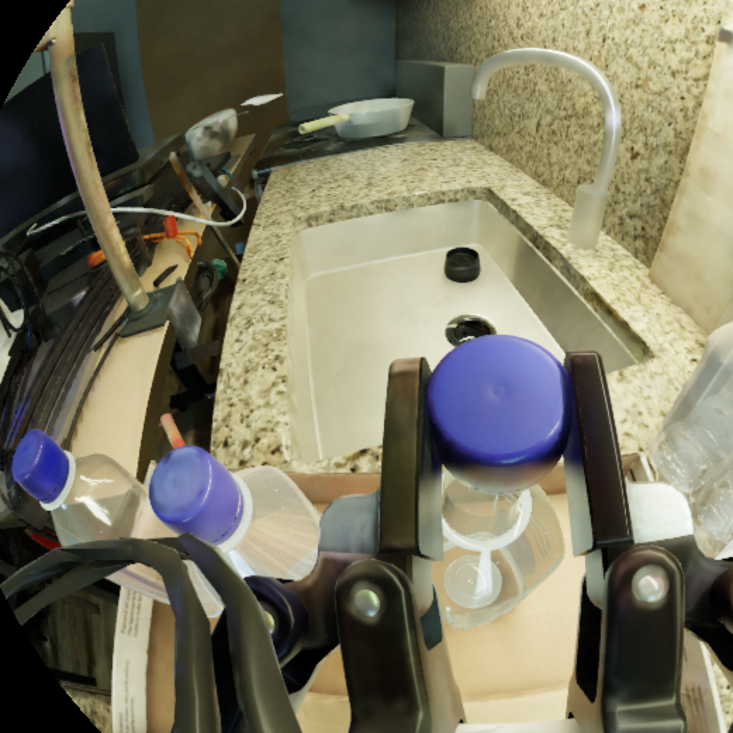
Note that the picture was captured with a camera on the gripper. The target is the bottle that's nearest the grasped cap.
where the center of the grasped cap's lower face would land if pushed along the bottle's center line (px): [493, 479]
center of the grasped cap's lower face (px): [500, 435]
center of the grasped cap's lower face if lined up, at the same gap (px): [488, 434]
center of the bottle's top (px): [483, 479]

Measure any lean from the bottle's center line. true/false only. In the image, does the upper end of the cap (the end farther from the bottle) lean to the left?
true
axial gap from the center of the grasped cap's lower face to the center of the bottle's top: 24.3 mm
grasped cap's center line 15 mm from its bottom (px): [499, 406]
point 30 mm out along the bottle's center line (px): [489, 420]
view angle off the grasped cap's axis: 22°

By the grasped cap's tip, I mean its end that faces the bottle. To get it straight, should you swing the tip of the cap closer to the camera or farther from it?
closer

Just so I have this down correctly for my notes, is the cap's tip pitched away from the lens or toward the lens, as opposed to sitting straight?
Away
